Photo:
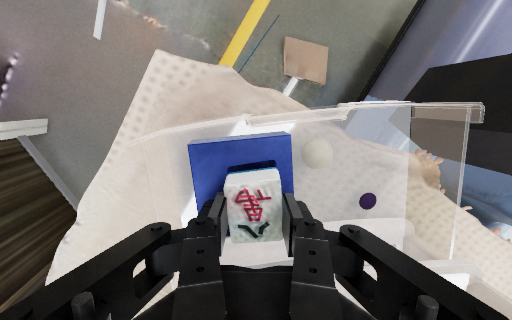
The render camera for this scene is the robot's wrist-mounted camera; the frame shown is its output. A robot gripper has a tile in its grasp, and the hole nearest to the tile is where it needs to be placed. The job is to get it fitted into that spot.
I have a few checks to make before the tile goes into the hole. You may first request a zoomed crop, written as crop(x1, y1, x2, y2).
crop(180, 120, 310, 250)
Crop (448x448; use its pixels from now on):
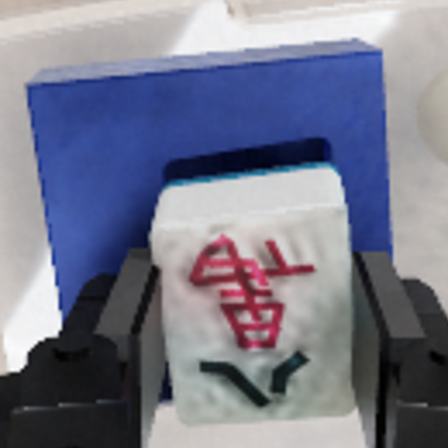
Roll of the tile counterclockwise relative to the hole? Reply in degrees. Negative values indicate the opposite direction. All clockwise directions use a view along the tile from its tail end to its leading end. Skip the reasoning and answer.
0.5
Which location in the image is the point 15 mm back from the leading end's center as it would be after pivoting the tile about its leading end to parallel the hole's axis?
x=266, y=300
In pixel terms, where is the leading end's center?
x=257, y=268
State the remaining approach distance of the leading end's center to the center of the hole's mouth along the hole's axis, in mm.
9.0 mm
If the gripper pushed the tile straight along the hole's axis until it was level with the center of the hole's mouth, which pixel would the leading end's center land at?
x=253, y=252
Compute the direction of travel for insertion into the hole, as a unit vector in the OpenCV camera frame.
[-0.10, -0.23, 0.97]
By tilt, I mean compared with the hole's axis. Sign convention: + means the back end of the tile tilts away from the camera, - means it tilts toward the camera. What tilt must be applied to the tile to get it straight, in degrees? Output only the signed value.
-7.2
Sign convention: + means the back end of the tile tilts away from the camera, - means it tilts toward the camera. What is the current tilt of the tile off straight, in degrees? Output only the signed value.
+7.2
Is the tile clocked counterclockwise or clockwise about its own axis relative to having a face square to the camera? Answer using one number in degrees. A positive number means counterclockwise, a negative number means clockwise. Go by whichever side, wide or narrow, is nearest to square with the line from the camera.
5.0
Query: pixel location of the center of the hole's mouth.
x=255, y=250
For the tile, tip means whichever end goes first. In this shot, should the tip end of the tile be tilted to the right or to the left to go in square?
It should be tilted to the left.
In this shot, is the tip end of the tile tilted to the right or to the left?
It's tilted to the right.
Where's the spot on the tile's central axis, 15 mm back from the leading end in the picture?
x=257, y=311
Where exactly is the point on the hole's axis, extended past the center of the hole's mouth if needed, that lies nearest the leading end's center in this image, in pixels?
x=260, y=266
